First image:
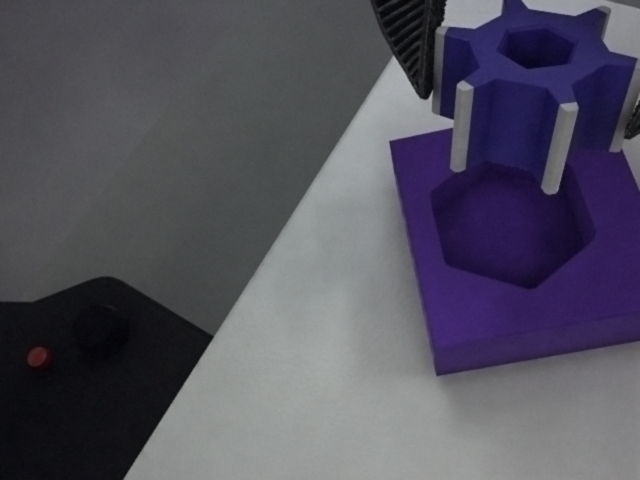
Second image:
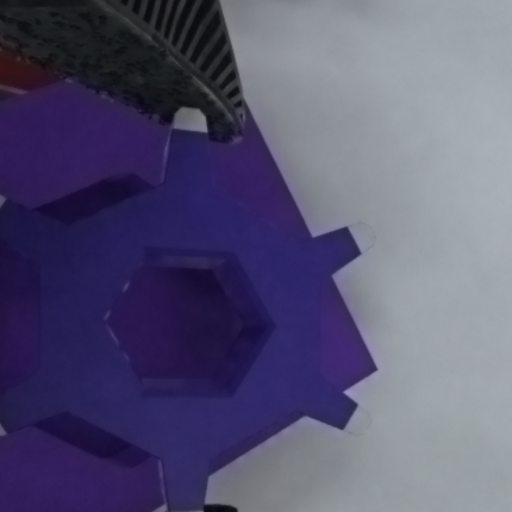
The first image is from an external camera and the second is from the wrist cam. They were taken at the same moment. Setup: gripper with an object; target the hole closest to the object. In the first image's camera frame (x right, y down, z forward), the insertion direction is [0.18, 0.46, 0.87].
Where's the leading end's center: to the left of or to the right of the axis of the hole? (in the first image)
Right
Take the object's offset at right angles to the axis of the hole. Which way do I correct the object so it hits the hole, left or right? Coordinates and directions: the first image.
left
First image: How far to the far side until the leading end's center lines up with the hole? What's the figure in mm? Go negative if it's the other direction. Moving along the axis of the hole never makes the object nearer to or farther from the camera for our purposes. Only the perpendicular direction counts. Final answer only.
-5.5
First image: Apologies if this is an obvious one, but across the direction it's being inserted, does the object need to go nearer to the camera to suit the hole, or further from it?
nearer
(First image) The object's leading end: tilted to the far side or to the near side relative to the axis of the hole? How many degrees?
14 deg to the near side
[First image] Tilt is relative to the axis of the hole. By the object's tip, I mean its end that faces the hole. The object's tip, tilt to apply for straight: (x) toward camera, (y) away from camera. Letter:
y
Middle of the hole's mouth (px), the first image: (509, 214)
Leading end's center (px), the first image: (522, 128)
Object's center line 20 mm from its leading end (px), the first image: (530, 85)
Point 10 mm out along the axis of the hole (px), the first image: (511, 202)
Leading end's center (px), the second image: (176, 323)
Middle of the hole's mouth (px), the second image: (127, 321)
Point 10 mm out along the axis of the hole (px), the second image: (139, 321)
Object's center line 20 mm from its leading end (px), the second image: (182, 323)
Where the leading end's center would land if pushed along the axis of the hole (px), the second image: (104, 321)
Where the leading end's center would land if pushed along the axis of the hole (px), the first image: (512, 203)
